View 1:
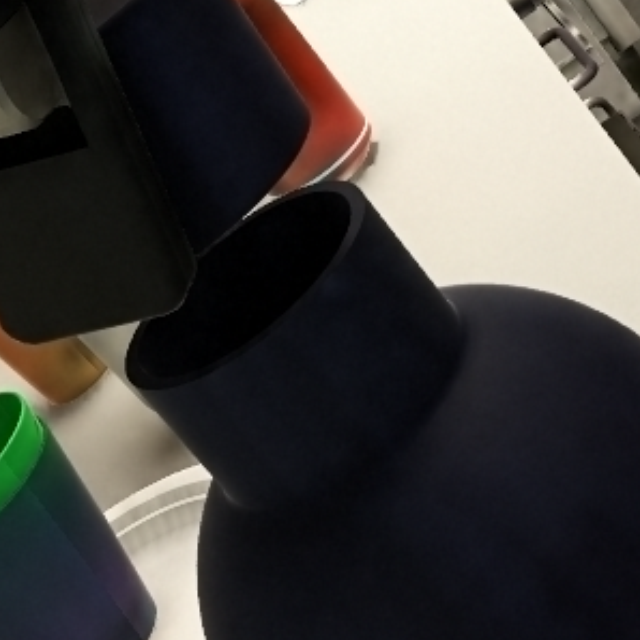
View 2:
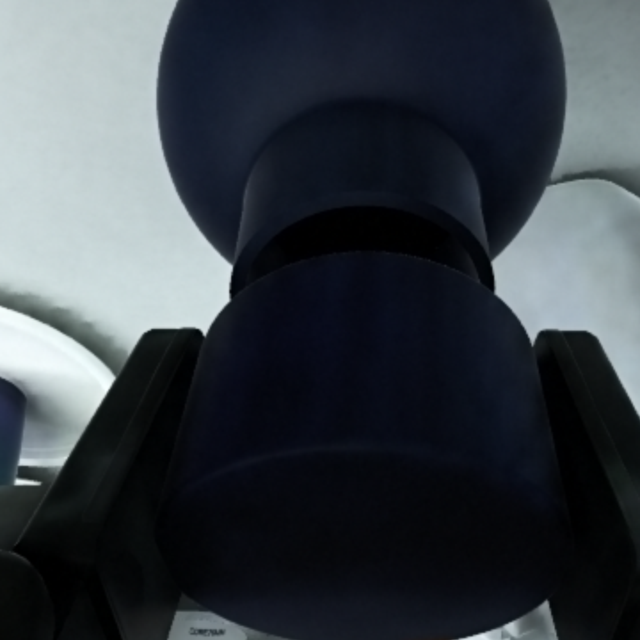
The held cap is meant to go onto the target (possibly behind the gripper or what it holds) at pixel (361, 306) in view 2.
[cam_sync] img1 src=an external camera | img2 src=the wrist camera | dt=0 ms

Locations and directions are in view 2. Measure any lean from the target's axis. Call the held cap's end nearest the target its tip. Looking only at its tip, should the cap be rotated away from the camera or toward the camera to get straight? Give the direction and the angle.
Toward the camera, 4°
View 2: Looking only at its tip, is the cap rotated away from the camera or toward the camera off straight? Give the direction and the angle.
Away from the camera, 4°
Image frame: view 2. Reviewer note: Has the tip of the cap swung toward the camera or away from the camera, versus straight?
The tip has swung 4° away from the camera.
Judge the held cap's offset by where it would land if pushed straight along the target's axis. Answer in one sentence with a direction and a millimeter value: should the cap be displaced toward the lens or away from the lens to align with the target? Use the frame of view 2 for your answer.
It should be displaced 2 mm toward the lens.
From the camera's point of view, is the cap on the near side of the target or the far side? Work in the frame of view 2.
The far side.
